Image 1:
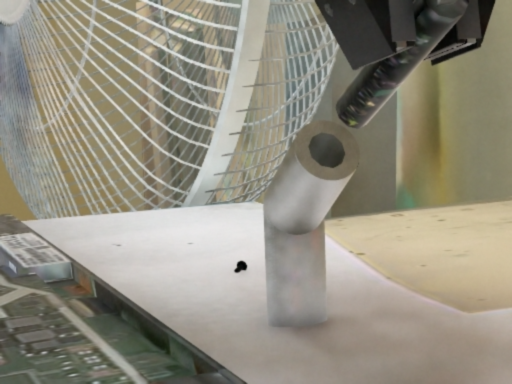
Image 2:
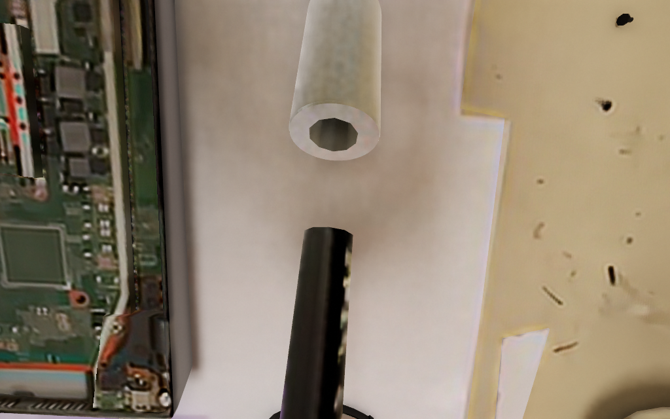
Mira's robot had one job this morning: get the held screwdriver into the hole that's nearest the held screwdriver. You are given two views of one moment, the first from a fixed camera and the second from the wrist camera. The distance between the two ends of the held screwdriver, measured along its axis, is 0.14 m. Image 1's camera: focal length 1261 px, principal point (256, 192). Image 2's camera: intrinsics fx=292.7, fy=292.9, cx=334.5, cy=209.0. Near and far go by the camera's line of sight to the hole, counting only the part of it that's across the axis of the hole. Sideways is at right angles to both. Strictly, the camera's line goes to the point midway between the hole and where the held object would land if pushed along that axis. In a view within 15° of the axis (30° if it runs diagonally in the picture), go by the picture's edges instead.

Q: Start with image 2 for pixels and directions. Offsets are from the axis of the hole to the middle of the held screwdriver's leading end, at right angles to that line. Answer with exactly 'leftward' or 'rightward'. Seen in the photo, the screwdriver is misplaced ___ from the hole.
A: rightward

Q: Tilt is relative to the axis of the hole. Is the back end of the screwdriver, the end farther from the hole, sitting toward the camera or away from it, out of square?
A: Away from it

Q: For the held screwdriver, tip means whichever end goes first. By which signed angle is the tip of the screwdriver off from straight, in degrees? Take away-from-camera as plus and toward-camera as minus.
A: -7°

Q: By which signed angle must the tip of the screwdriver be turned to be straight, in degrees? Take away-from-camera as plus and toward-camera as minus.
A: +7°
